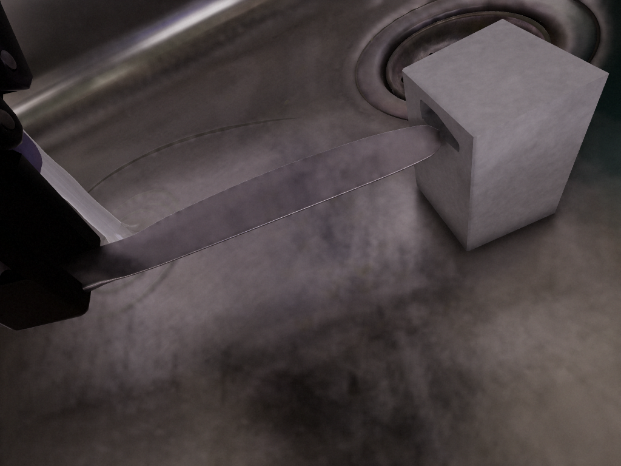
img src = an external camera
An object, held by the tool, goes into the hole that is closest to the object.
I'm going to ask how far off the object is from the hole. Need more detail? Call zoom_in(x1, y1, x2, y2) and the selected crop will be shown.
zoom_in(300, 10, 530, 240)
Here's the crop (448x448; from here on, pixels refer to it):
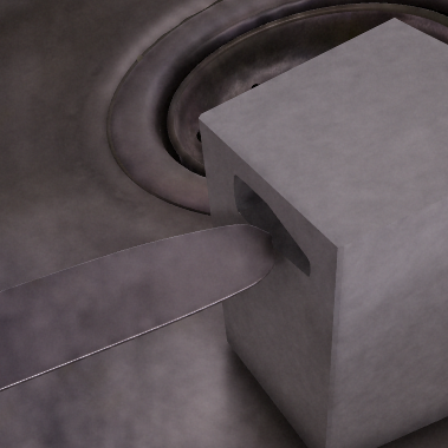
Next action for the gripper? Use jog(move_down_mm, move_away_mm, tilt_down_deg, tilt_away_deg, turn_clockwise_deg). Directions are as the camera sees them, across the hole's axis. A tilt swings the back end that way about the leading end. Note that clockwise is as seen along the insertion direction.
jog(-1.8, 0.6, 4, -1, 0)
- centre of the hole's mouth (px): [269, 226]
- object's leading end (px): [273, 238]
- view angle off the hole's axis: 69°
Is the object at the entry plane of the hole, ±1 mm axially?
yes
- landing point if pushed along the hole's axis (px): [276, 237]
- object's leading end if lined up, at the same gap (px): [266, 227]
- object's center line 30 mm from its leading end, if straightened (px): [71, 335]
